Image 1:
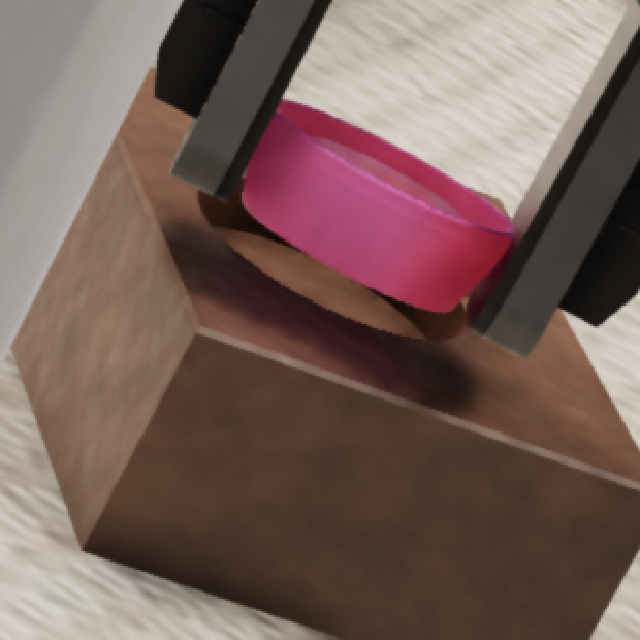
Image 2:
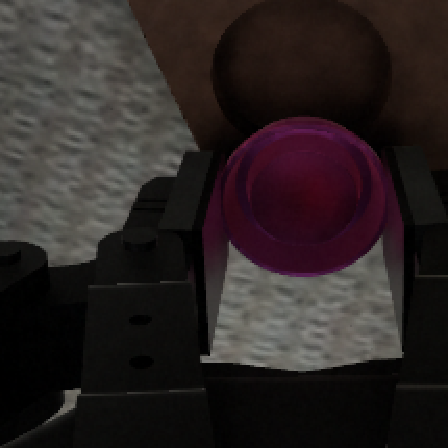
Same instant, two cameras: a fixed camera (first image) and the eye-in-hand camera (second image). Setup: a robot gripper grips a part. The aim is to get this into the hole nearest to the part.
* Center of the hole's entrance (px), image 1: x=333, y=257
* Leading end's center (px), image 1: x=346, y=254
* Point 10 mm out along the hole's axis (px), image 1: x=374, y=179
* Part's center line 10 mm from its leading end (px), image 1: x=390, y=171
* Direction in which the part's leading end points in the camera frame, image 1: [-0.48, 0.87, 0.11]
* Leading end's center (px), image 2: x=303, y=179
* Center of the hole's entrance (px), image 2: x=301, y=77
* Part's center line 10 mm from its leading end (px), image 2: x=304, y=202
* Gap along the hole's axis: 6.8 mm
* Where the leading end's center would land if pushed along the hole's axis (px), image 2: x=304, y=159
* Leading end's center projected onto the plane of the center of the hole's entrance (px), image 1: x=317, y=308
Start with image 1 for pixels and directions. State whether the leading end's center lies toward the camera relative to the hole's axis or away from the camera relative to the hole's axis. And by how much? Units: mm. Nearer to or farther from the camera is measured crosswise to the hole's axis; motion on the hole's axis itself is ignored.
Toward, 17.7 mm
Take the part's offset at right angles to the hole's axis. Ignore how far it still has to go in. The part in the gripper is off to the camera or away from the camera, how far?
To the camera, 17.7 mm.
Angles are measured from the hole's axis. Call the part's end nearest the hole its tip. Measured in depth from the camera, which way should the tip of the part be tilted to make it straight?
Away from the camera
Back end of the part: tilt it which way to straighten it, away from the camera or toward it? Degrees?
Toward the camera, 9.1°
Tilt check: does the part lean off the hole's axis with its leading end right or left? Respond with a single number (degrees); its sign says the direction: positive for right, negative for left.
-0.4
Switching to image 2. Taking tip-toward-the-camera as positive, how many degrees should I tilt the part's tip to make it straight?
9.1 degrees
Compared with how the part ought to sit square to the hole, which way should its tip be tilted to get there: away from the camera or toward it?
Toward it
